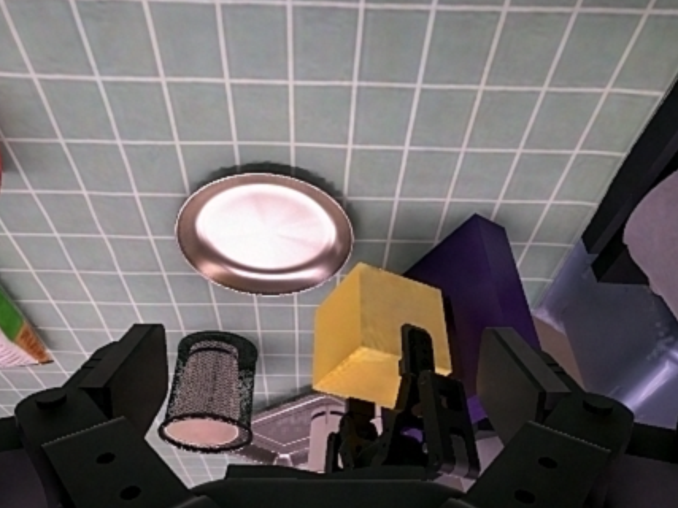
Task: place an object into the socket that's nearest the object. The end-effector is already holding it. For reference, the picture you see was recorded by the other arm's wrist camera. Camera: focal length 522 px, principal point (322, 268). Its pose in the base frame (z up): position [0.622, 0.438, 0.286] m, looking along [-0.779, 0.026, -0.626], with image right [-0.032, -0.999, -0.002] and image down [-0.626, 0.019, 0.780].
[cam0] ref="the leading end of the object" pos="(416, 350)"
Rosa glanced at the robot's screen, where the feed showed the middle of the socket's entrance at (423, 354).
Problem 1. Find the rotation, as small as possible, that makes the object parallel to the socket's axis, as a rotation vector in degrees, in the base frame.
[1, -1, -4]
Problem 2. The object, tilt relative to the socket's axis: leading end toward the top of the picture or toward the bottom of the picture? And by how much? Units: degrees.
2 degrees up
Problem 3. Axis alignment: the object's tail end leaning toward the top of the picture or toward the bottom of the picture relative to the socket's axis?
Down
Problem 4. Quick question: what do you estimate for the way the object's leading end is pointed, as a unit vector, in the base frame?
[-0.50, -0.87, 0.02]
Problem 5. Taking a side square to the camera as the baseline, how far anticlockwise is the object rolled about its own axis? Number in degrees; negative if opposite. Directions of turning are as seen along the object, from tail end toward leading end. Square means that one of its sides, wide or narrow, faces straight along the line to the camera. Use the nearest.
+35
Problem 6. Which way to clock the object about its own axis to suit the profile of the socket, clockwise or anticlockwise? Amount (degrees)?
2 degrees anticlockwise
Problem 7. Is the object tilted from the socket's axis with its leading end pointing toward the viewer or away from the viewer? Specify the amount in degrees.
4 degrees toward
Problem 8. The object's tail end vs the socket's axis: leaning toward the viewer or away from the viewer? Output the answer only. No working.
Away
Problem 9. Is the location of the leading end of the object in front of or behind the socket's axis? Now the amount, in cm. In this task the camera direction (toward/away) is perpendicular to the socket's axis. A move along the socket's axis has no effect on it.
0.28 cm in front
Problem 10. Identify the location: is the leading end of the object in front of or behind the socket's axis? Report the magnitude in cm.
0.28 cm in front
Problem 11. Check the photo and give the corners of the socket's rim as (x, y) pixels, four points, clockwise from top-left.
(390, 337), (449, 294), (465, 376), (398, 414)
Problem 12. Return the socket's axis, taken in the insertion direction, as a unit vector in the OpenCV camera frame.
[0.85, 0.33, 0.41]
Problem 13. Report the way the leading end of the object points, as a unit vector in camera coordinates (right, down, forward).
[0.88, 0.31, 0.35]
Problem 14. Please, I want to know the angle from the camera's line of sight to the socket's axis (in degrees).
53
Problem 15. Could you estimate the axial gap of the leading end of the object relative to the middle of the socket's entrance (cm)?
0.96
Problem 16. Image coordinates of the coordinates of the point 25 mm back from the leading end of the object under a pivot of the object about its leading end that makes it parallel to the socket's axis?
(390, 341)
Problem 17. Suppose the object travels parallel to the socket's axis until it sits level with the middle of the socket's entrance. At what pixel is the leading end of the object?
(426, 353)
